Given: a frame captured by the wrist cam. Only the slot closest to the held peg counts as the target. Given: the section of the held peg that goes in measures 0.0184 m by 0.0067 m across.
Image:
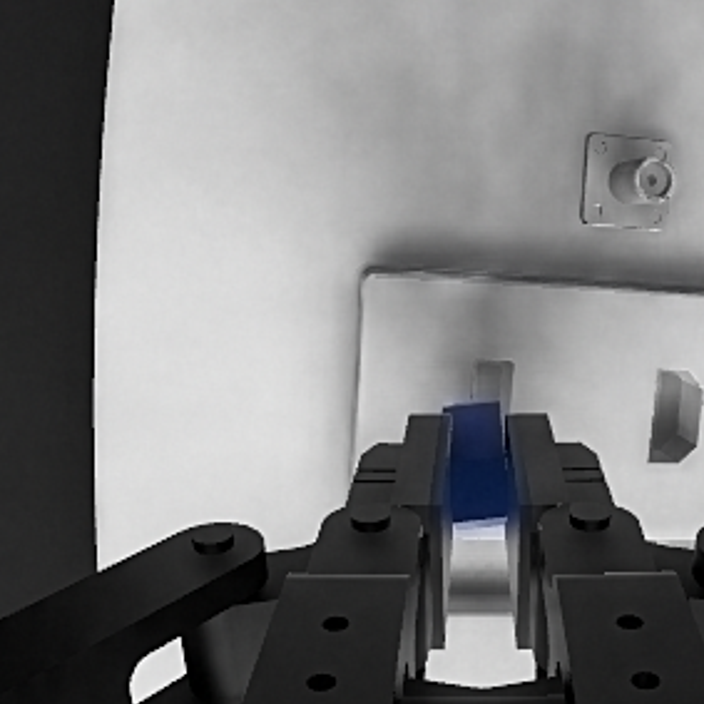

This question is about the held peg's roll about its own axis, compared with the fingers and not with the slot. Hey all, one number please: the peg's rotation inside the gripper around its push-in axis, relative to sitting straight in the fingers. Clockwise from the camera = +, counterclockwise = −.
-6.5°
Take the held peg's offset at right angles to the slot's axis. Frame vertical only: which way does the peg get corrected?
Toward the top
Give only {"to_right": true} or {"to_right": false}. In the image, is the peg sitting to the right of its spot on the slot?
{"to_right": false}
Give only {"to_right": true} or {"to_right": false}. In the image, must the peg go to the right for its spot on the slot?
{"to_right": true}
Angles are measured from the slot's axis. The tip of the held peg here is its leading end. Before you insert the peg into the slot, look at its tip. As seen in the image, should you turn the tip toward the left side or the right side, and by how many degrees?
The left side, 10.0 degrees
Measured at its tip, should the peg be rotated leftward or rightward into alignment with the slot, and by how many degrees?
Leftward, 10.0°
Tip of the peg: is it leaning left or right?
Right.
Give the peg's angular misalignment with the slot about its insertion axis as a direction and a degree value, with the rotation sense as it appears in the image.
anticlockwise 11.0 deg
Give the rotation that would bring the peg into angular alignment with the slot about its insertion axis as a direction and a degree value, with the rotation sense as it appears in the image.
clockwise 11.0 deg
